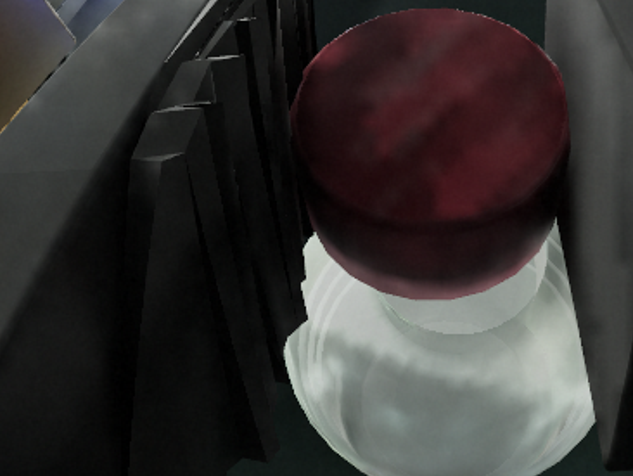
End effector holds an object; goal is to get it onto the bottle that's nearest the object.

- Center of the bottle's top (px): (458, 246)
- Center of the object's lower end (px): (432, 190)
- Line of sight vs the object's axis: 32°
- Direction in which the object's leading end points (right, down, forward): [0.00, 0.54, 0.84]
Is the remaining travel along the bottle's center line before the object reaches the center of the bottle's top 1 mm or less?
No
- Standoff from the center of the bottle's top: 18 mm
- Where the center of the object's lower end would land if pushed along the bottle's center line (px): (434, 250)
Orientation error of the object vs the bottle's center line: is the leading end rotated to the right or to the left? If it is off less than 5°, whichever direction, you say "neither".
neither
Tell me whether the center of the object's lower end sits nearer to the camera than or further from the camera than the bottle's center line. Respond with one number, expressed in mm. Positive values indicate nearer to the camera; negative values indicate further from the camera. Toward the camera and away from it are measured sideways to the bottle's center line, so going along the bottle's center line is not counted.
1
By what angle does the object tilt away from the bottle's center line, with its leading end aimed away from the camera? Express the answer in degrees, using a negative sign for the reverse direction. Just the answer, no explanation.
-9
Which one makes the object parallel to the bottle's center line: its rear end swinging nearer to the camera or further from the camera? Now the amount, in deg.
9° nearer
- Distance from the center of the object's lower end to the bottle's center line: 3 mm
